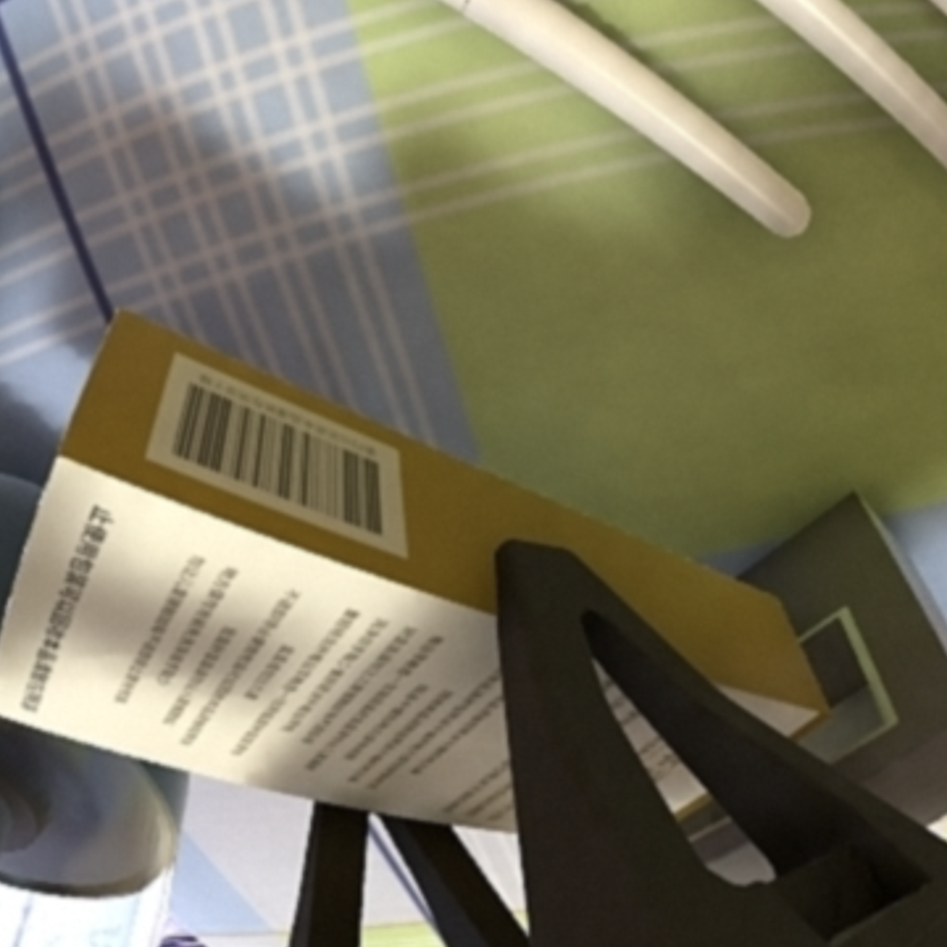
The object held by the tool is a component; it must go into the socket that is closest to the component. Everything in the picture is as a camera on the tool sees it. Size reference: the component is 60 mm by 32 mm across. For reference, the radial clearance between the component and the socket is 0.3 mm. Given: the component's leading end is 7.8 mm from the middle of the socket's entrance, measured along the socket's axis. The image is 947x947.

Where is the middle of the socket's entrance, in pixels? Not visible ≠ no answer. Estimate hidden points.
(750, 737)

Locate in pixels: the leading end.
(706, 729)

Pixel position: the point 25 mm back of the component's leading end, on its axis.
(627, 710)

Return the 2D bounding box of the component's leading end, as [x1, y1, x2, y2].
[604, 596, 834, 848]

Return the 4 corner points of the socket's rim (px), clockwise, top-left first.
(638, 744), (839, 615), (886, 723), (655, 854)

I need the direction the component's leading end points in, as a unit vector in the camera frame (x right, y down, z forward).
[0.78, 0.36, 0.51]

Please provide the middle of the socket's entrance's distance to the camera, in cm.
19.2 cm

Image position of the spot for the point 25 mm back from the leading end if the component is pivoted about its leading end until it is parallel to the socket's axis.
(636, 681)

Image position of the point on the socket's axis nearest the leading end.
(731, 724)

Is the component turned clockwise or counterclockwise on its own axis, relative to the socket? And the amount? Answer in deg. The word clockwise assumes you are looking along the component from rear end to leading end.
1 degree clockwise

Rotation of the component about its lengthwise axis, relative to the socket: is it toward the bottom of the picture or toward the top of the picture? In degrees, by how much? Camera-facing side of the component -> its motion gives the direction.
1 degree down

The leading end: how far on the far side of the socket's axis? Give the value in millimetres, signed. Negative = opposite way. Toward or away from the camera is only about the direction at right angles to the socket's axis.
5

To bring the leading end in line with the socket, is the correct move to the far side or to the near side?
Near side

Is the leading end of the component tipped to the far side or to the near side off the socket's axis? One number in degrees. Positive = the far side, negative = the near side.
5

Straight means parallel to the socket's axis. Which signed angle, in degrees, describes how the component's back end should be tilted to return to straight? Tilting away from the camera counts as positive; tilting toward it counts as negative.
+5°
